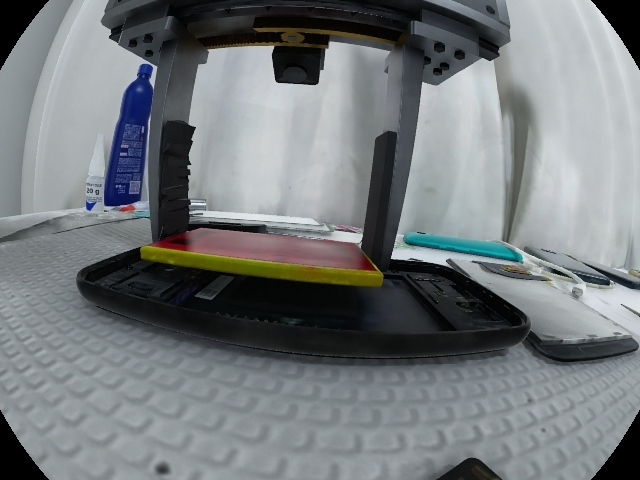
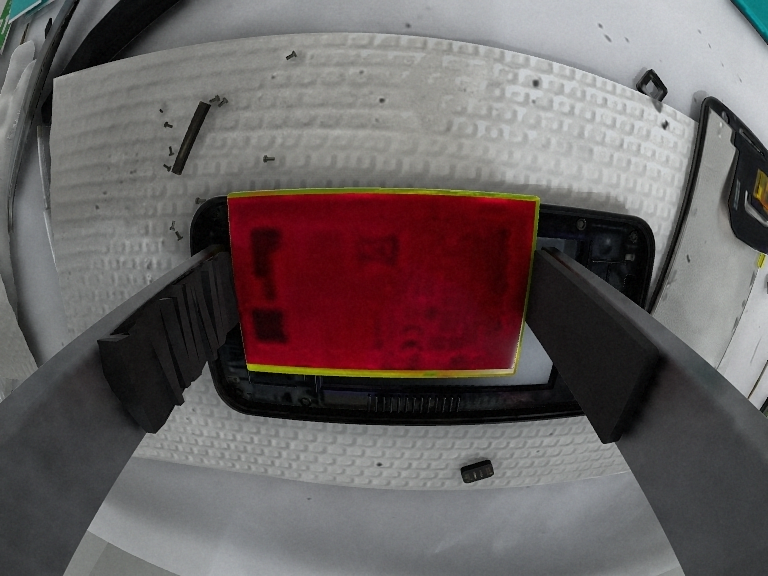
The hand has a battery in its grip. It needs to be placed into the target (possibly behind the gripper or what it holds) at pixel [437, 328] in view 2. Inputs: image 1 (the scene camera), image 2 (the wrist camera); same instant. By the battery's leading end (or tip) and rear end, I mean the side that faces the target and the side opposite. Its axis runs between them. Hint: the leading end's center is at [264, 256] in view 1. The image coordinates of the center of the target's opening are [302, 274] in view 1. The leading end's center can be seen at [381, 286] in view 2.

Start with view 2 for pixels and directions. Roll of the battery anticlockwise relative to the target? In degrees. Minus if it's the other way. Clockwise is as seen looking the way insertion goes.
1

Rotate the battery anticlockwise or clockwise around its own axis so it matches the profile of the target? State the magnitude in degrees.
1° clockwise

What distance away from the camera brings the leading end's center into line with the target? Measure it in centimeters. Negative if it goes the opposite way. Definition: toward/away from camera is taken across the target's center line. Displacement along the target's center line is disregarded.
1.48

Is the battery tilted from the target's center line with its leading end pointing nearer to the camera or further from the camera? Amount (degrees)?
0°

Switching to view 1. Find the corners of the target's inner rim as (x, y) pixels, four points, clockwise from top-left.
[66, 274], [173, 236], [444, 263], [542, 323]

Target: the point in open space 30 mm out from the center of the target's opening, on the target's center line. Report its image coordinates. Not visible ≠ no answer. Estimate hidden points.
[311, 180]

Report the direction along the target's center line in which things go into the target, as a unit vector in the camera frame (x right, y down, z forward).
[-0.10, 0.98, 0.17]

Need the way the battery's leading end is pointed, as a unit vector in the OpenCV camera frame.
[-0.10, 0.98, 0.17]

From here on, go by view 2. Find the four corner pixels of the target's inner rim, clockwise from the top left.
[186, 203], [659, 224], [610, 410], [220, 410]

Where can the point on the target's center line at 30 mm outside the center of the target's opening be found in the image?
[456, 392]

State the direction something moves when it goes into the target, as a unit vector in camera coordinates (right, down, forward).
[0.01, -0.31, 0.95]

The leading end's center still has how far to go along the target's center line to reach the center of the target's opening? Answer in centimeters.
0.15 cm

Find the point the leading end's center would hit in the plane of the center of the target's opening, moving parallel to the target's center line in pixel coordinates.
[381, 284]

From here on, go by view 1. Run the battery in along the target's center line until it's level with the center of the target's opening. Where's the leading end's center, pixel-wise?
[264, 259]

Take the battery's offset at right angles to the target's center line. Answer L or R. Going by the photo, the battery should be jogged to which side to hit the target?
R

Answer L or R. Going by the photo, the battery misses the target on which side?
L
